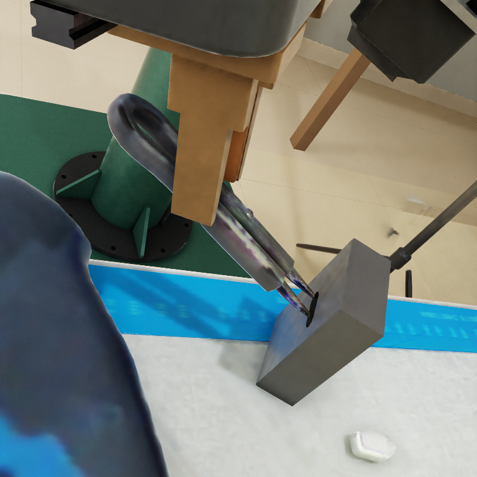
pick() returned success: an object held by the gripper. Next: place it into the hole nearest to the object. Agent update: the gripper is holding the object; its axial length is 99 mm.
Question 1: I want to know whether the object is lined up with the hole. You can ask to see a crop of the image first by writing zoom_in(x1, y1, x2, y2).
zoom_in(190, 150, 400, 360)
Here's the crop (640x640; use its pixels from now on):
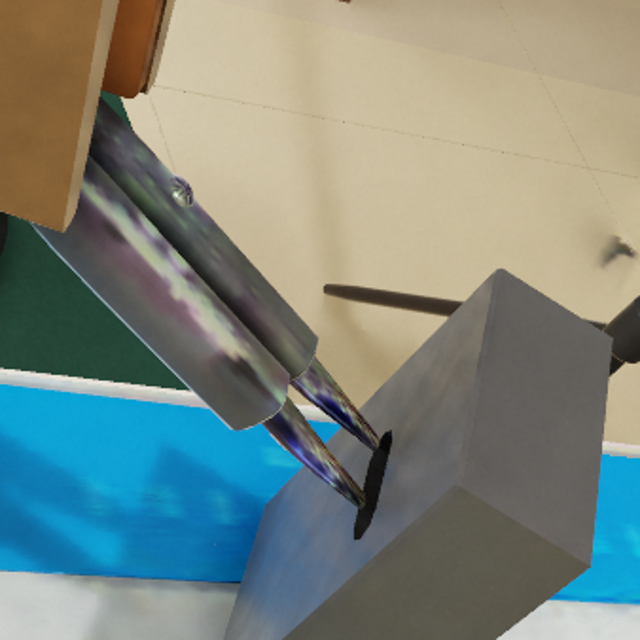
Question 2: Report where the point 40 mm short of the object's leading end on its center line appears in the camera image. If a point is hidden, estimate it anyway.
x=154, y=244
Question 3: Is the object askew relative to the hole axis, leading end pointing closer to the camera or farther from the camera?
Farther
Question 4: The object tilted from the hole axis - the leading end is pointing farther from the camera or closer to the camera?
Farther
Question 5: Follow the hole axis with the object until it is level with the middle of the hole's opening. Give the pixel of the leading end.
x=375, y=477
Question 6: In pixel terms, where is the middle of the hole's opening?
x=372, y=484
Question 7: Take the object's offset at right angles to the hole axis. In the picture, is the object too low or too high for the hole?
It's too high in the picture.
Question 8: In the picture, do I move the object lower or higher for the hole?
Move it lower in the picture.
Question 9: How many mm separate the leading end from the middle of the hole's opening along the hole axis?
0.8 mm
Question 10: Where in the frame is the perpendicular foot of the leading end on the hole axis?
x=367, y=480
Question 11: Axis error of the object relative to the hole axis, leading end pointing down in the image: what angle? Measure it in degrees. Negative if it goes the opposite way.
+14
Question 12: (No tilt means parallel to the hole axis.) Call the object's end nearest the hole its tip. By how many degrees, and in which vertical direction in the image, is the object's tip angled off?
14° down
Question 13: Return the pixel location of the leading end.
x=370, y=474
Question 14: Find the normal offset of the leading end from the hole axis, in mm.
0.9 mm
